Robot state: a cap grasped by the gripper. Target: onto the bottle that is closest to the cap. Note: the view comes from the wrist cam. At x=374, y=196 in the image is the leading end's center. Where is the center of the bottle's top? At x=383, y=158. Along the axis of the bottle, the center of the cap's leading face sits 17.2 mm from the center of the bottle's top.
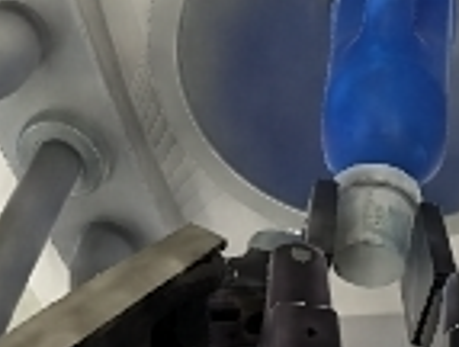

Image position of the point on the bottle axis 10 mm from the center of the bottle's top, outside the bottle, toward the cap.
x=382, y=179
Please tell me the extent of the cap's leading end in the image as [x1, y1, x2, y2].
[328, 162, 421, 227]
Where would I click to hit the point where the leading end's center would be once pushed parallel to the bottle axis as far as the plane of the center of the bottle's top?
x=377, y=158
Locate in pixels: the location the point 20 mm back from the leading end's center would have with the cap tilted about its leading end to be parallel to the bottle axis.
x=371, y=247
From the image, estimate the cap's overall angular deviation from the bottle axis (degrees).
7 deg
